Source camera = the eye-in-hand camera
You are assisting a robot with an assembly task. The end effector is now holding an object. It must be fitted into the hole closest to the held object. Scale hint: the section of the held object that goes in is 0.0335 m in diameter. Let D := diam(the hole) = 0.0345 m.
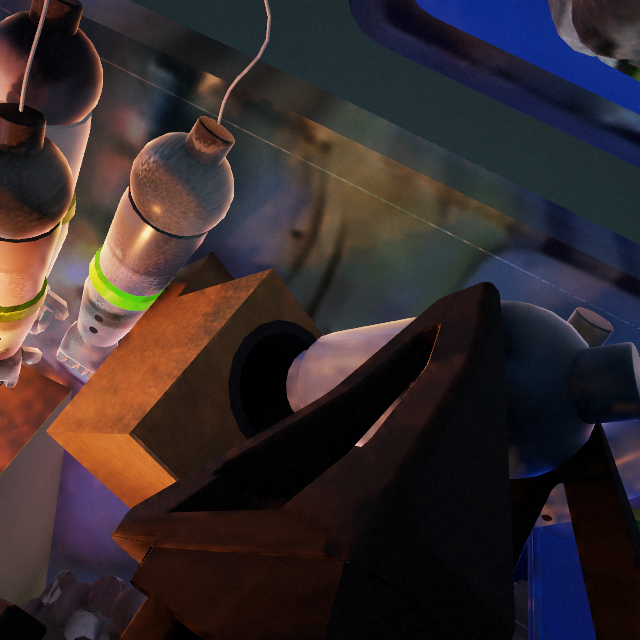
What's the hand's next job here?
Swing the object's rear end 3 degrees up in the image and 2 degrees farther from the camera, pivoting on its leading end. Then guide it straight in.

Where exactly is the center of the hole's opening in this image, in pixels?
(285, 387)

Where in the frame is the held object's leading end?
(316, 385)

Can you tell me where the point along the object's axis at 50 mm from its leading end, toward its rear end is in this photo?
(457, 387)

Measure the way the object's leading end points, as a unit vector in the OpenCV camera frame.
[-0.65, 0.07, 0.76]

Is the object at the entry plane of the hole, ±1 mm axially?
no

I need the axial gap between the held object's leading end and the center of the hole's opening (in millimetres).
14.4 mm

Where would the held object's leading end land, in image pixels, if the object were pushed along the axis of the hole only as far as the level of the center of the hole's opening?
(284, 387)
